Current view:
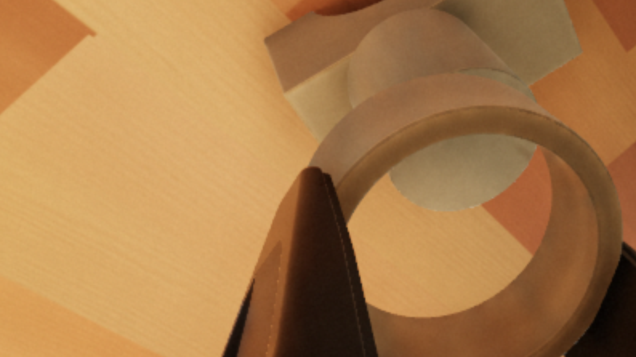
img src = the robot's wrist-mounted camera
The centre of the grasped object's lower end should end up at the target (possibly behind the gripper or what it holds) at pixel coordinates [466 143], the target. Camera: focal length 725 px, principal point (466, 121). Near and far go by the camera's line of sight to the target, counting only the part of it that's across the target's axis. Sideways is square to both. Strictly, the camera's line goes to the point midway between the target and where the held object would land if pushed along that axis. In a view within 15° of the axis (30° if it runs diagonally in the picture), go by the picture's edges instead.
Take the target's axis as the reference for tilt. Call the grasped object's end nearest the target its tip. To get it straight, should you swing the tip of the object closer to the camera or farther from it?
closer

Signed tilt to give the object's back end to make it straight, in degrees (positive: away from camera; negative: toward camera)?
+12°

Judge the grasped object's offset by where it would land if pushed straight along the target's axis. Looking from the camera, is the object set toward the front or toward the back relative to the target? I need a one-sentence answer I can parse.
It is set toward the front.

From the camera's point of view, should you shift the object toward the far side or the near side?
The far side

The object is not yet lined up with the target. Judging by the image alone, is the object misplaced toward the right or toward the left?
Toward the left

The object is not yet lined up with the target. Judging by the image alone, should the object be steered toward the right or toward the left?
Toward the right
